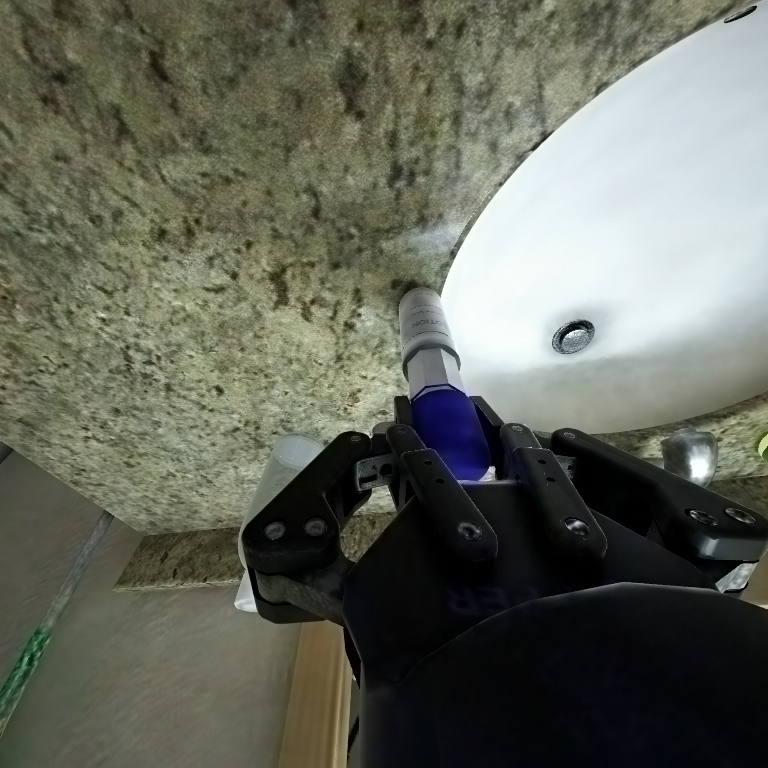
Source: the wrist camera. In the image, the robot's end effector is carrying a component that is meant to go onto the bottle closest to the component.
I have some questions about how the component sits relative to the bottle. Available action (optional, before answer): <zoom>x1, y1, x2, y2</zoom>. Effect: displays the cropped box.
<zoom>380, 380, 510, 510</zoom>
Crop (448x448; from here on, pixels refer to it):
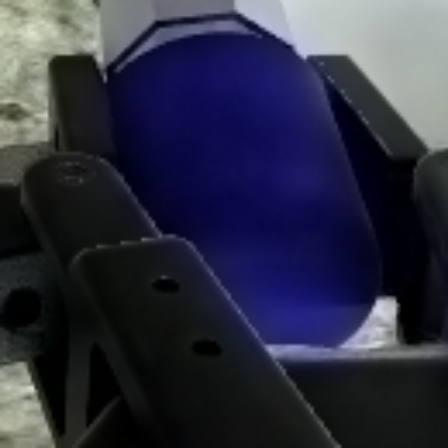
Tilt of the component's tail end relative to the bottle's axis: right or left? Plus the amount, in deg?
Right, 1 degree
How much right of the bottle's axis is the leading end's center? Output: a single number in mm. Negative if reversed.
0
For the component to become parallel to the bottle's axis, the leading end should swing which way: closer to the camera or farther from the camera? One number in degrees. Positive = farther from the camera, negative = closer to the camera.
-1
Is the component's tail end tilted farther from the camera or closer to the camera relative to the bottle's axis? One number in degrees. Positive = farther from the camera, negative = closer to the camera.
-1
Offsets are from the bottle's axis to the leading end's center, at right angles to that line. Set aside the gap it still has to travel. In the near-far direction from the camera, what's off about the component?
It's too far from the camera.
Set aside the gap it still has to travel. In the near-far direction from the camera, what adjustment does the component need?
Move it nearer the camera.
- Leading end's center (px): x=207, y=122
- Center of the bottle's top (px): x=200, y=87
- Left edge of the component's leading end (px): x=93, y=144
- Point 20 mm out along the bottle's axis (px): x=220, y=187
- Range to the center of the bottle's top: 16.3 cm
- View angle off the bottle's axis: 44 degrees
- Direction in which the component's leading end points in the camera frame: [-0.01, -0.62, 0.78]
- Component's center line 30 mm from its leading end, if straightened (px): x=239, y=285
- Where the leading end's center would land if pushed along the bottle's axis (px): x=205, y=109
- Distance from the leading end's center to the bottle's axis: 5 mm
